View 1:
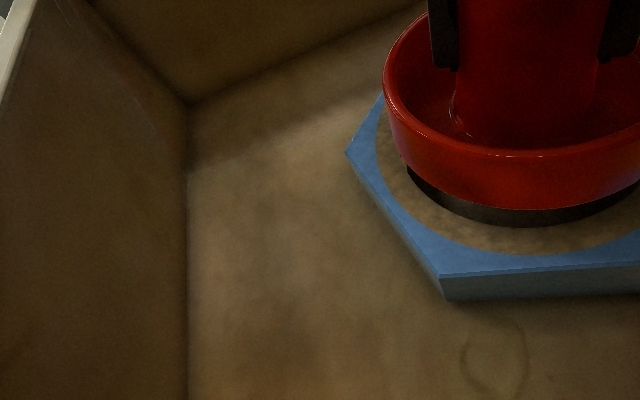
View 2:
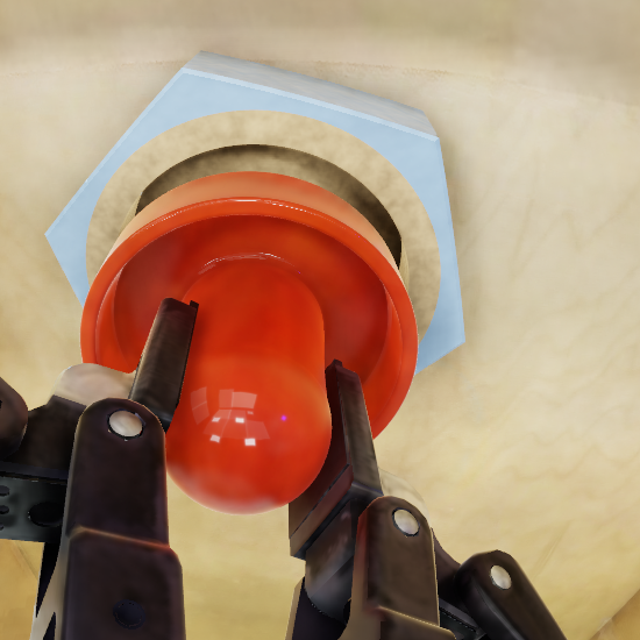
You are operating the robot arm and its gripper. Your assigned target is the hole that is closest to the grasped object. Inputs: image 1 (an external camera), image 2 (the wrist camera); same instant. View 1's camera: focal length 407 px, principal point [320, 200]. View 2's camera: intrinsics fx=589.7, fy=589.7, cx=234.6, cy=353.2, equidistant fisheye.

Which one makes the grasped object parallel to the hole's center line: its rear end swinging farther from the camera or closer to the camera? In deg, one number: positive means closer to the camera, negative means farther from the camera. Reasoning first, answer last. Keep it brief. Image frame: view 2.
If it were straight, the grasped object would be seen about 36° from end-on
It's seen about 30° from end-on
Its rear end leans 36 - 30 = 6° closer to the camera, so its leading end points farther from the camera
Final answer: -6

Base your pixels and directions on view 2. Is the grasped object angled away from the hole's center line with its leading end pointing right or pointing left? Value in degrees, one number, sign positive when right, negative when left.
-3

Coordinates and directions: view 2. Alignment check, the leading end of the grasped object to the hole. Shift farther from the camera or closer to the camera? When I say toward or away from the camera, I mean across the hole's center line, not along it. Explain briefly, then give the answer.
View 2: leading end at [250, 318], hole at [259, 287]
View 1: leading end at [518, 107], hole at [516, 119]
Let g be the gap along the axis, d the offset away from view 2's camera, and s the offset to the right in view 2
s ≈ -0.7 mm
In view 2 it looks 7.9 mm out along the axis: 0.54 g + 0.84 d = 7.9
In view 1 it looks 3.4 mm out along the axis: 0.62 g - 0.75 d + 0.23 s = 3.4
Solving: g = 9.6 mm, d = 3.2 mm
Final answer: Closer

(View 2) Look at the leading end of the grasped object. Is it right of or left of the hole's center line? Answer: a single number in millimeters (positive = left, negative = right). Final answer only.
0.7

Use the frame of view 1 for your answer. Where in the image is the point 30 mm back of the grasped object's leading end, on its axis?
[528, 13]

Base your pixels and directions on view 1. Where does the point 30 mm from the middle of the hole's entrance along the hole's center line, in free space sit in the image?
[521, 46]

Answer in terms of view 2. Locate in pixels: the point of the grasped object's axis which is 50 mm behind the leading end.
[240, 462]

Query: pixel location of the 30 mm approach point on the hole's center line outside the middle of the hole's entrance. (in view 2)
[245, 362]

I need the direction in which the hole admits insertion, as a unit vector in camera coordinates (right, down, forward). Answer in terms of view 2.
[0.13, -0.62, 0.77]

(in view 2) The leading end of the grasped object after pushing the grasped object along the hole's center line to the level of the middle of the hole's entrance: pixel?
[254, 296]

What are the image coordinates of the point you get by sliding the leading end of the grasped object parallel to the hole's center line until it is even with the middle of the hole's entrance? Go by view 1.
[517, 128]

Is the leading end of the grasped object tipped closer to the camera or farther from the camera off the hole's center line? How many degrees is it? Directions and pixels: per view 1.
Closer, 7 degrees

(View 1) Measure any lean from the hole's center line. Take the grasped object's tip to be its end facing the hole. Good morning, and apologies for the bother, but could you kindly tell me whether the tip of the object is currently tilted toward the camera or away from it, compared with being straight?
Toward
